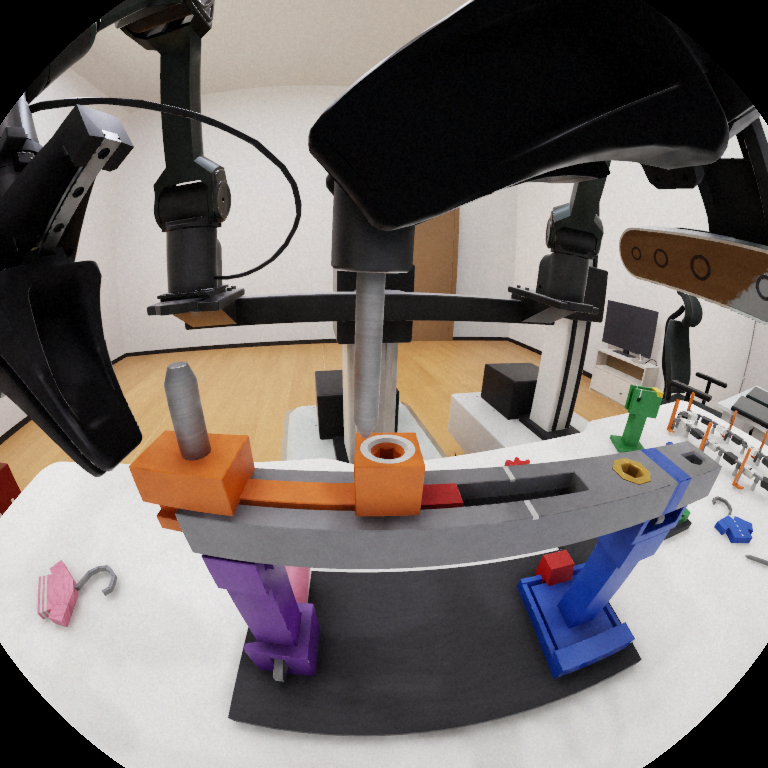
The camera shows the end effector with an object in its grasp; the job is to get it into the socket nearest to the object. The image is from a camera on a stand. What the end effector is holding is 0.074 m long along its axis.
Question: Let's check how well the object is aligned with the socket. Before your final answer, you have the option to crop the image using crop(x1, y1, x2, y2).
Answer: crop(280, 290, 500, 510)
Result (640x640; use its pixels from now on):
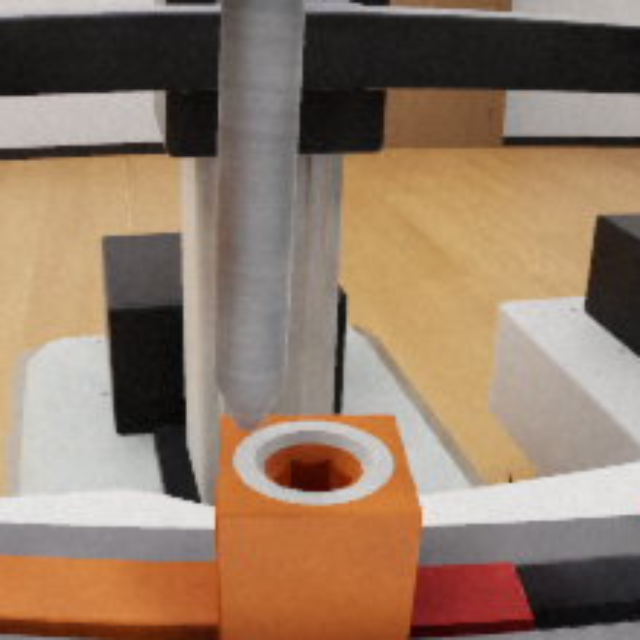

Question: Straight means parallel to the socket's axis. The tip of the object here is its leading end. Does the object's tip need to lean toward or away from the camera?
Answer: It needs to lean toward the camera.

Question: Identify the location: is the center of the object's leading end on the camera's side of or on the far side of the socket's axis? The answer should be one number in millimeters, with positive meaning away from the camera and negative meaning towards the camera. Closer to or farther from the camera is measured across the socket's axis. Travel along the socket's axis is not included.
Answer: -5

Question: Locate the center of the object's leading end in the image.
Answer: [248, 427]

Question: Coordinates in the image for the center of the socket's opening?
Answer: [313, 459]

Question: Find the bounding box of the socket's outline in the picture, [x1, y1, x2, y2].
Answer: [260, 433, 366, 489]

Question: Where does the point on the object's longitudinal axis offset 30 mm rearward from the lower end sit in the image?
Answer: [260, 78]

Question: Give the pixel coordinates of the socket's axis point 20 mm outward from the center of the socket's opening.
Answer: [321, 258]

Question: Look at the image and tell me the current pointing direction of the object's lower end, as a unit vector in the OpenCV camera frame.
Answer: [-0.05, 0.91, 0.40]

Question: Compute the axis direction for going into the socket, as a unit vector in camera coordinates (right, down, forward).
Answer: [-0.03, 0.94, 0.35]

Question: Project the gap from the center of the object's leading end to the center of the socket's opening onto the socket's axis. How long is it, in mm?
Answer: 6 mm

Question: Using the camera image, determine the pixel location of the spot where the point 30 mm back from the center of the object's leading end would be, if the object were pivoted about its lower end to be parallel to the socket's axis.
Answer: [251, 74]

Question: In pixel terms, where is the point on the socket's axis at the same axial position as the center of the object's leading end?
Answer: [315, 400]

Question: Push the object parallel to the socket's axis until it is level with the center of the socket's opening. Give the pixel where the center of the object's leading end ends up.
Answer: [248, 488]
